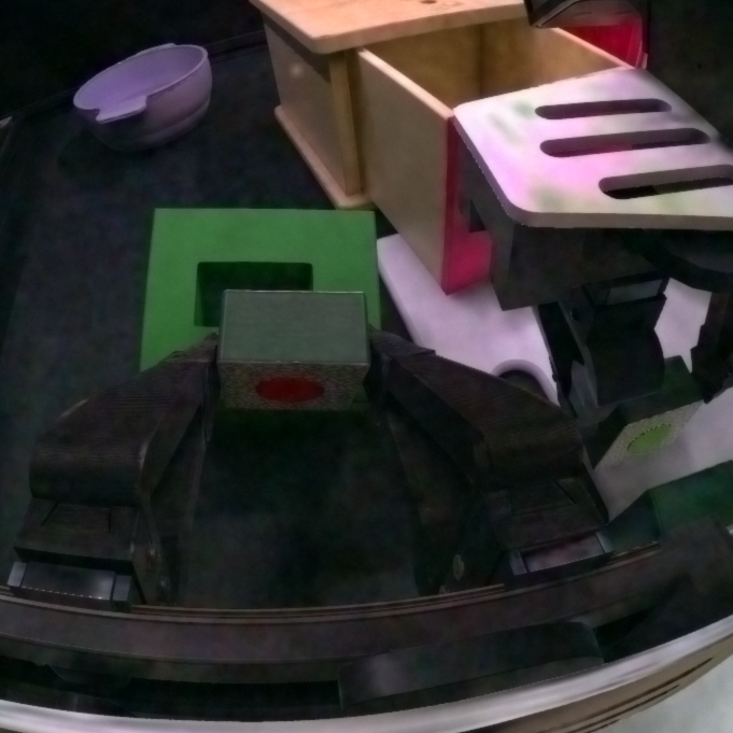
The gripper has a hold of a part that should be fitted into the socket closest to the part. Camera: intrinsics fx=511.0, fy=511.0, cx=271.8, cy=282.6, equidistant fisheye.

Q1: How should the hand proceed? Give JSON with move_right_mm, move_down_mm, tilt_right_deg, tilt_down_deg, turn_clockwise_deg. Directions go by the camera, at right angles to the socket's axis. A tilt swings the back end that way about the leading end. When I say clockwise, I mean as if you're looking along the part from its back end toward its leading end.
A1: {"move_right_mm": -10.5, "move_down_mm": -27.5, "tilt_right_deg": 0, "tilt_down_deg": 12, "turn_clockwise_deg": 0}
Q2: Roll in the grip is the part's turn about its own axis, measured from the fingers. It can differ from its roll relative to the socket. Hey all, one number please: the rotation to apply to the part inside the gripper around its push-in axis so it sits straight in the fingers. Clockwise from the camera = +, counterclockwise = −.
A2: -2°
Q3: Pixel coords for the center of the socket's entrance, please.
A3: (254, 294)
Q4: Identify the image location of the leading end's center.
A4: (287, 377)
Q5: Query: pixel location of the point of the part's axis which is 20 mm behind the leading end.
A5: (289, 352)
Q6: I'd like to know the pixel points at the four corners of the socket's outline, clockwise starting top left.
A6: (197, 260), (312, 262), (313, 329), (193, 327)
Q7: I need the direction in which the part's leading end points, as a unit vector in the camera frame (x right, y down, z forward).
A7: [-0.01, 0.51, 0.86]
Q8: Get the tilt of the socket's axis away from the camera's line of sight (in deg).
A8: 17
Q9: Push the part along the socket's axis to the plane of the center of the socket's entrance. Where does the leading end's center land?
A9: (286, 378)
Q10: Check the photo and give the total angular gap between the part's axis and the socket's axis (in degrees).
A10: 12
